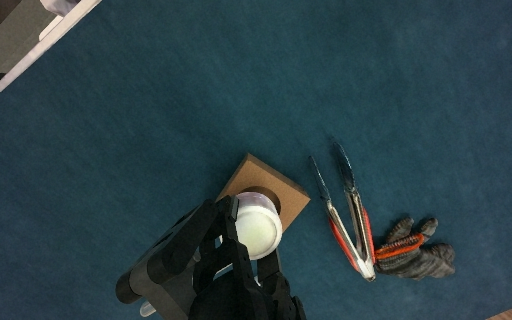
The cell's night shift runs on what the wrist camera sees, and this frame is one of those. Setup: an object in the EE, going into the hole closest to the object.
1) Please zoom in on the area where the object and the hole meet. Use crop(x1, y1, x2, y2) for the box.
crop(190, 150, 320, 280)
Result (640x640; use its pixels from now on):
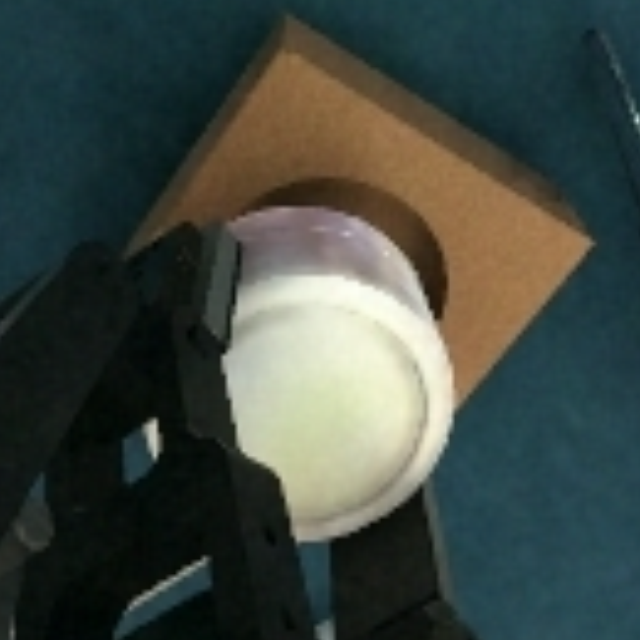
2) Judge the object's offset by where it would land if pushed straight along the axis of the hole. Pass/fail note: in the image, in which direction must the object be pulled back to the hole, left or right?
Right
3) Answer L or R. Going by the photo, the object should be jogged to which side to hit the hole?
R
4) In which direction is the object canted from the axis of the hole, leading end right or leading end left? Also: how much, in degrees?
3° left
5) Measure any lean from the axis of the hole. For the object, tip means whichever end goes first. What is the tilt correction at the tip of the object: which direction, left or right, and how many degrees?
Right, 3°
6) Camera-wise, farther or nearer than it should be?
Nearer
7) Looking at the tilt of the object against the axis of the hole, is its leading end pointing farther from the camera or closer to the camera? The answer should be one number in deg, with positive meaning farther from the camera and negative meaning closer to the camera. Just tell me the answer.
2
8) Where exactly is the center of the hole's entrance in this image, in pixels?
(326, 289)
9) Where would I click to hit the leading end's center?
(293, 326)
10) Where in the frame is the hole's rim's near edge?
(324, 177)
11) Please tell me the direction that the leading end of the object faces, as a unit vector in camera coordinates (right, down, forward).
[-0.09, -0.23, 0.97]
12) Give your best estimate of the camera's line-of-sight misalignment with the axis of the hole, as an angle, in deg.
32
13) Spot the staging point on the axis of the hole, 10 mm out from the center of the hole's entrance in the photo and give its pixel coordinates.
(327, 312)
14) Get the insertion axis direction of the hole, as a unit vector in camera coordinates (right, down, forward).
[-0.03, -0.28, 0.96]
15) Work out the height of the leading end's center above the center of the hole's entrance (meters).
0.0200
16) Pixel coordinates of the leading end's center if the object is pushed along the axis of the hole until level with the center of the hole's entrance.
(294, 278)
